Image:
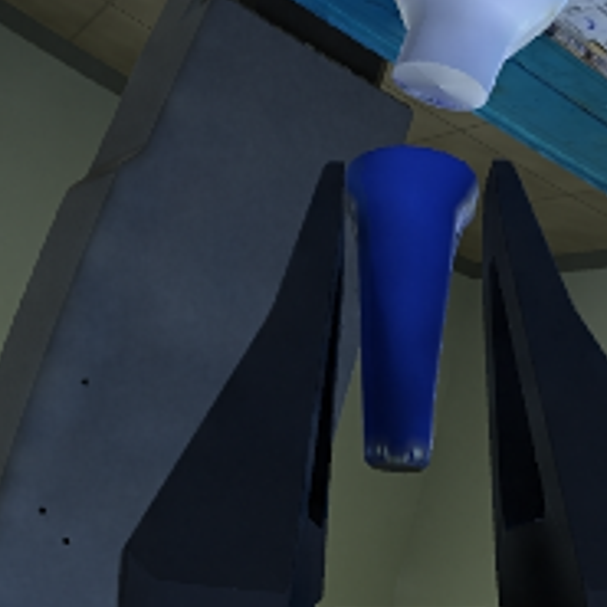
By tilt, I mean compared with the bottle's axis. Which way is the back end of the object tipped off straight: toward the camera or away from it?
The back end is tipped toward the camera.

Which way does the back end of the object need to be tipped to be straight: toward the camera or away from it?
The back end needs to be tipped away from the camera.

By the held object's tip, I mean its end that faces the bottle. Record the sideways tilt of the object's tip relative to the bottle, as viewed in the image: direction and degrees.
Left, 10°
